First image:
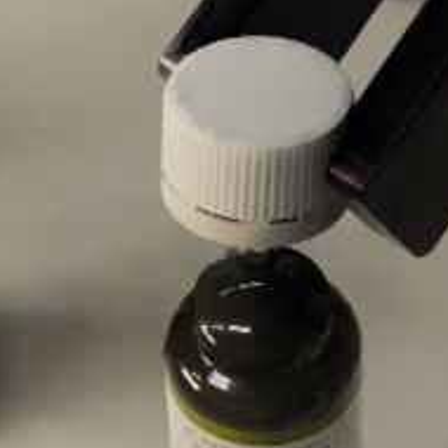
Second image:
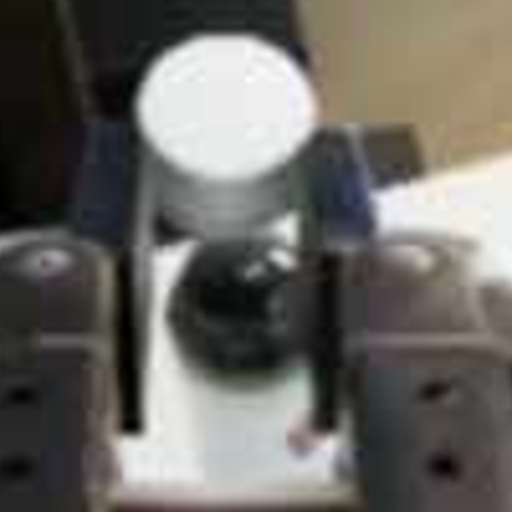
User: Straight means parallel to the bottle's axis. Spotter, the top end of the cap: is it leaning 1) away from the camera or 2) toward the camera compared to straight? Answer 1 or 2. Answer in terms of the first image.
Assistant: 1

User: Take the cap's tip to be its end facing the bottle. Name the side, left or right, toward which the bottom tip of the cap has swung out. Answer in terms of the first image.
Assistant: left

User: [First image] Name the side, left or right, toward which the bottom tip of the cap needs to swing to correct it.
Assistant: right

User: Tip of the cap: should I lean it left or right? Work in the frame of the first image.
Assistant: Right.
